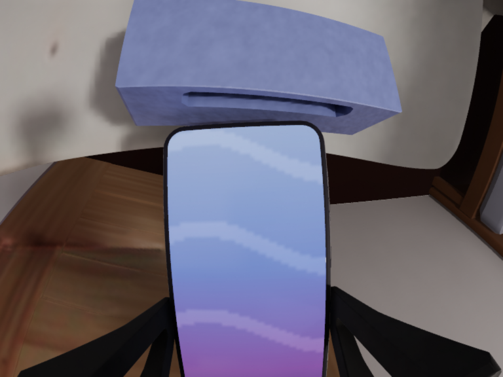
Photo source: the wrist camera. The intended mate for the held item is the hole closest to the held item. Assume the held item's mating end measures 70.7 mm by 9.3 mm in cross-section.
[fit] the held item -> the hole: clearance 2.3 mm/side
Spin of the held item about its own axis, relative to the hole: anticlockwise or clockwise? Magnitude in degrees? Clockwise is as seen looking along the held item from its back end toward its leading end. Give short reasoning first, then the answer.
Across its leading end, its midline runs from (176, 127) to (311, 121)
Matched to the hole, that would run from (173, 121) to (305, 127)
So it's rolled about 15° anticlockwise
Answer: 15° anticlockwise

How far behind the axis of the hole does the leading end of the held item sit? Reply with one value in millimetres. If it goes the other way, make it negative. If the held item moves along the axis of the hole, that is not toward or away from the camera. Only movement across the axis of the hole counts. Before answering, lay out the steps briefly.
Leading end at (243, 123), hole at (274, 104)
Gap along the axis ≈ 5.5 mm
Pushed straight in, it lands at (242, 111)
Its miss has a component of 6.2 px away from the viewer
Scale that way ≈ 0.89 px/mm
Offset = 6.2 / 0.89 = 7.0 mm
Answer: +7.0
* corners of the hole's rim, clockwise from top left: (181, 91), (357, 107), (340, 117), (181, 106)
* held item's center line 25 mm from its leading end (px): (244, 180)
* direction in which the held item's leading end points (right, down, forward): [-0.04, -1.00, 0.08]
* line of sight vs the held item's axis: 71°
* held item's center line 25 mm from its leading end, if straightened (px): (244, 180)
